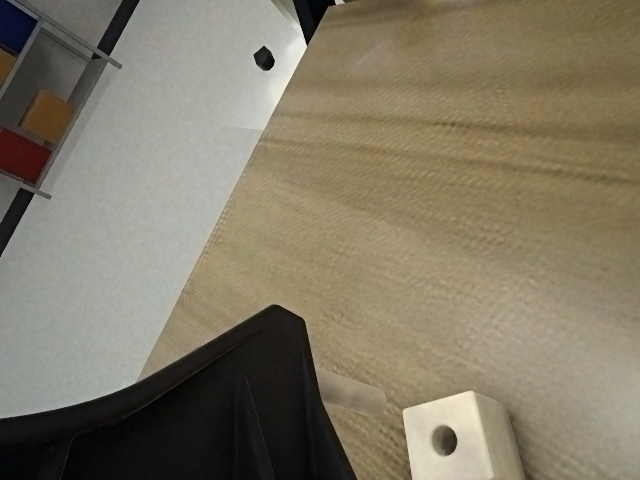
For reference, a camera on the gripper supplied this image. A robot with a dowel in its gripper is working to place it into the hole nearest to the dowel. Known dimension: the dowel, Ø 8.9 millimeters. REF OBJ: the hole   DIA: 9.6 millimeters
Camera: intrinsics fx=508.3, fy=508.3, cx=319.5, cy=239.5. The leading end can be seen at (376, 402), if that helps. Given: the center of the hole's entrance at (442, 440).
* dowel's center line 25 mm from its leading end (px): (321, 385)
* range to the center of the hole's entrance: 19.5 cm
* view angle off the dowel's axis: 40.7°
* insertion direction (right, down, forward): [0.66, 0.38, 0.65]
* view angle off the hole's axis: 29.3°

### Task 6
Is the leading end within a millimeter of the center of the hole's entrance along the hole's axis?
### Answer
no
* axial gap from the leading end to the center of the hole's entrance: 33.2 mm

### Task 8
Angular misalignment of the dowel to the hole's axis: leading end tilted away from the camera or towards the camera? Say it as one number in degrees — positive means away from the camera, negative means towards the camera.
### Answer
-3.9

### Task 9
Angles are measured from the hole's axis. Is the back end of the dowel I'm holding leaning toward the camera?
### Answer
No.

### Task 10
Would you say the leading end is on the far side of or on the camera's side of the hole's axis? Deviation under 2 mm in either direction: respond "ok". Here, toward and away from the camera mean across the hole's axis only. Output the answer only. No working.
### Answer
far side

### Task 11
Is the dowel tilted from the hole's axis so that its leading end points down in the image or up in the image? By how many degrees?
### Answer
down, 0.7°
